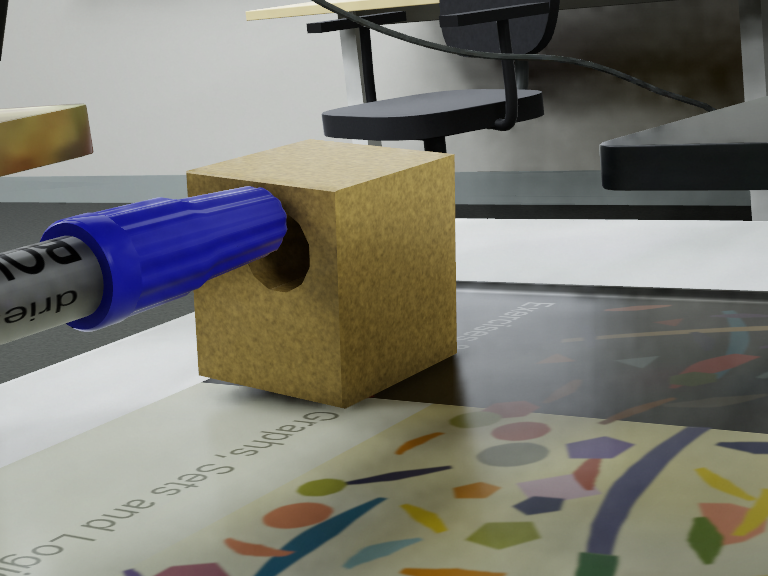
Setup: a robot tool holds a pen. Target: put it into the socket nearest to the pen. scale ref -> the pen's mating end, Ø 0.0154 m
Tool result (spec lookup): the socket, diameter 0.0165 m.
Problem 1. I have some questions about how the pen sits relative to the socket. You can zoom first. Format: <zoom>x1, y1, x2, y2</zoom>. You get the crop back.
<zoom>70, 30, 420, 380</zoom>
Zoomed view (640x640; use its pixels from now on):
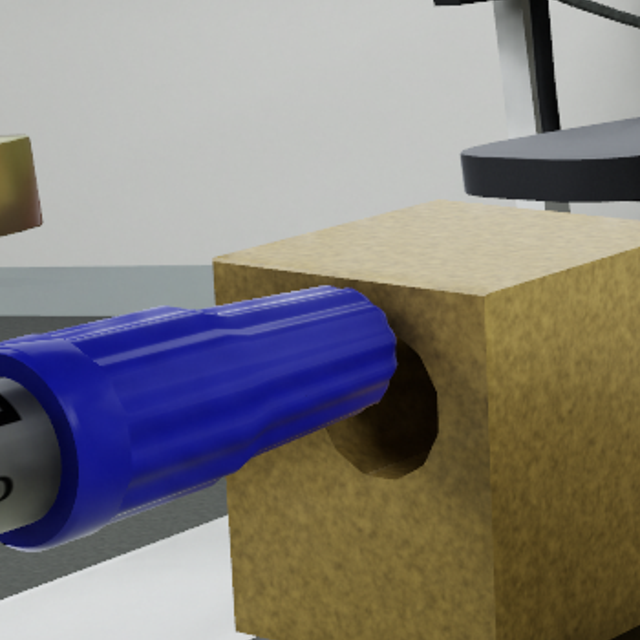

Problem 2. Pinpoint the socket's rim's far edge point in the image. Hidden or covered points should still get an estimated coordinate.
(321, 420)

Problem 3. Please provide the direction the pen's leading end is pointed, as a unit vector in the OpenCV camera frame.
[0.57, -0.23, 0.79]

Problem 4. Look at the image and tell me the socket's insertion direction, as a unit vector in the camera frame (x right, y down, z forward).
[0.58, -0.24, 0.78]

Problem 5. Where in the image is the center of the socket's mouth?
(376, 403)

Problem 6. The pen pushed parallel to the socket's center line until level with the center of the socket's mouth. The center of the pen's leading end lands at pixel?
(359, 344)

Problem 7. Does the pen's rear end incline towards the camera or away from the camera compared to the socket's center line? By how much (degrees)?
Towards, 0.5°

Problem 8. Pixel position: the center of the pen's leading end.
(354, 346)

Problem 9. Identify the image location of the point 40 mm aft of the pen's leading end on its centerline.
(84, 427)

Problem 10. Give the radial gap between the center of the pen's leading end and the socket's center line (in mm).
6.5 mm

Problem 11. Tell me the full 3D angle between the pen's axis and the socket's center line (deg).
0.6°
